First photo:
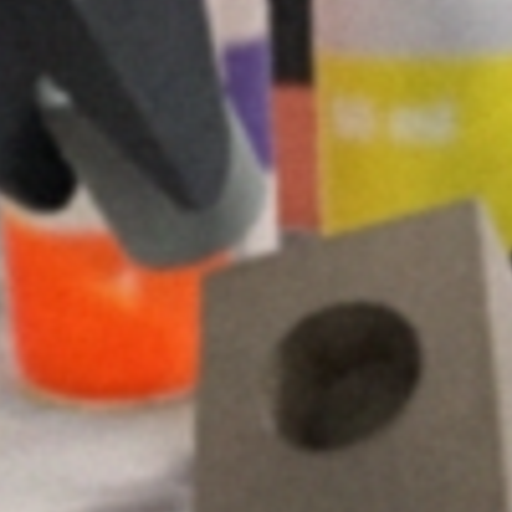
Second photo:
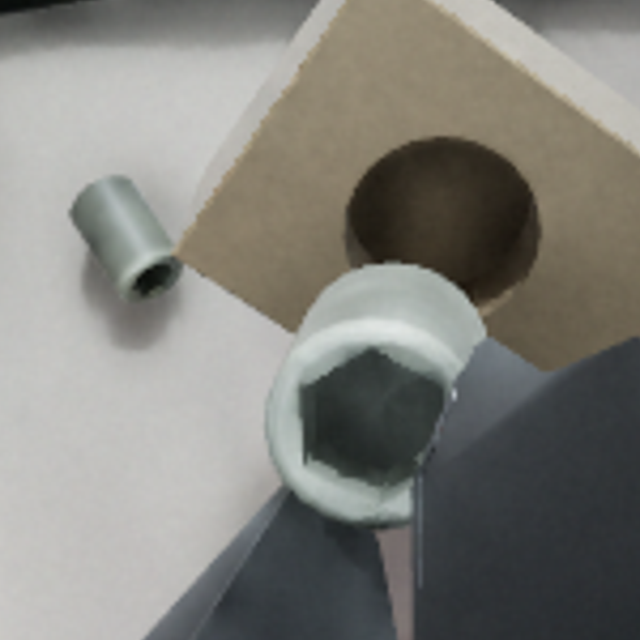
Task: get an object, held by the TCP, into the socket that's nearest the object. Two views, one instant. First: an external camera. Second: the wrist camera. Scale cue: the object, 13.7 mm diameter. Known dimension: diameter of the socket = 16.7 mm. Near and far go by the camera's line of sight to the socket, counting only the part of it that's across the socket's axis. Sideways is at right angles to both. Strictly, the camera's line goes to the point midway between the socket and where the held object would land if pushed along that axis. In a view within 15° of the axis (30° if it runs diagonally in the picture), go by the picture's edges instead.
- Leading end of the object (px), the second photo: [394, 354]
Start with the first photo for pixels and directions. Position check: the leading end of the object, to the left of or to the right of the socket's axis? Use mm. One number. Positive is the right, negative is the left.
-2.6
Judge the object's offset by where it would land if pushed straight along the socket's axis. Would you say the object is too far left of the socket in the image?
Yes
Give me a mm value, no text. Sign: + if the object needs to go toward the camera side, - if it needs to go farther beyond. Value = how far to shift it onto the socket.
3.8
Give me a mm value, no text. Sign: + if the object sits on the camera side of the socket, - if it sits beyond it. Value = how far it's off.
-3.8
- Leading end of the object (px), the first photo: [196, 218]
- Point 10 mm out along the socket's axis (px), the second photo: [446, 271]
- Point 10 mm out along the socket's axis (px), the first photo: [297, 313]
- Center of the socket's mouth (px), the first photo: [338, 373]
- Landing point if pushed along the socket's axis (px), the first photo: [298, 364]
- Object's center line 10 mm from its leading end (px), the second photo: [383, 394]
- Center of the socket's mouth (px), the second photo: [442, 233]
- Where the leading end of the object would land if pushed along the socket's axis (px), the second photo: [393, 255]
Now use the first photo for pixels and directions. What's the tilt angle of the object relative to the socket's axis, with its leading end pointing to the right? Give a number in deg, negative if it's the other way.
-5
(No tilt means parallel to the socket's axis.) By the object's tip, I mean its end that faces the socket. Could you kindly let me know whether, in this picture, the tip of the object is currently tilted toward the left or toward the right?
The tip is tilted toward the left.
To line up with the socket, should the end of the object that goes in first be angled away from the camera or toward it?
away
